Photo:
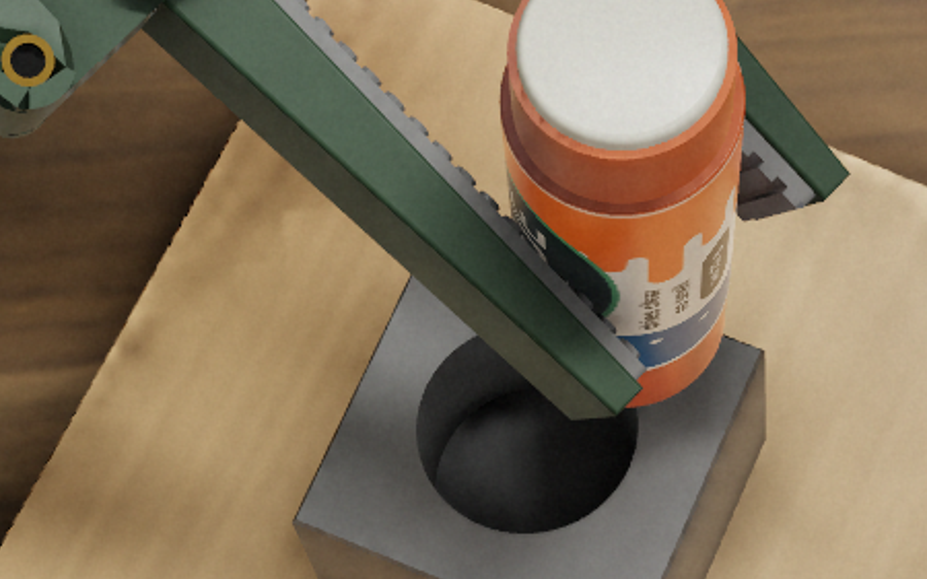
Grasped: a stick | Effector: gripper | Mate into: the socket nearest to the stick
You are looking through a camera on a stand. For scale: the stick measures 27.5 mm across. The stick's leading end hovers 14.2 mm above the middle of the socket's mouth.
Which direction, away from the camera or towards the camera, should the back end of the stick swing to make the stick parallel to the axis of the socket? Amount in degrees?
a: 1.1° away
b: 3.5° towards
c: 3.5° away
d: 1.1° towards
c
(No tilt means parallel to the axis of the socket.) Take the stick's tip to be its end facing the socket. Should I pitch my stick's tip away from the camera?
No.
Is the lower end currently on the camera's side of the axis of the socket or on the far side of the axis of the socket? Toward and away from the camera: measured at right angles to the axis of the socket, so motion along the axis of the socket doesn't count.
far side
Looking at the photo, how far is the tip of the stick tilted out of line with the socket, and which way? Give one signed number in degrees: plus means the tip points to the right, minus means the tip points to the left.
-1.7°
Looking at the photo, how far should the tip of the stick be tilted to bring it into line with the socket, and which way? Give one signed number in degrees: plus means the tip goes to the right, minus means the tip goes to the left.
1.7°
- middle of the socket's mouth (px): [526, 426]
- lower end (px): [624, 311]
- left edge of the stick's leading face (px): [524, 326]
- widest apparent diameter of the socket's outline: 222 px
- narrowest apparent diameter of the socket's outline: 209 px
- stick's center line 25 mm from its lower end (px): [623, 251]
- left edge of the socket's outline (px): [417, 445]
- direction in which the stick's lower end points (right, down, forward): [0.05, 0.32, 0.94]
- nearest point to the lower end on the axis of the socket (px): [519, 392]
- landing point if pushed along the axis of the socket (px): [628, 347]
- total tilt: 3.9°
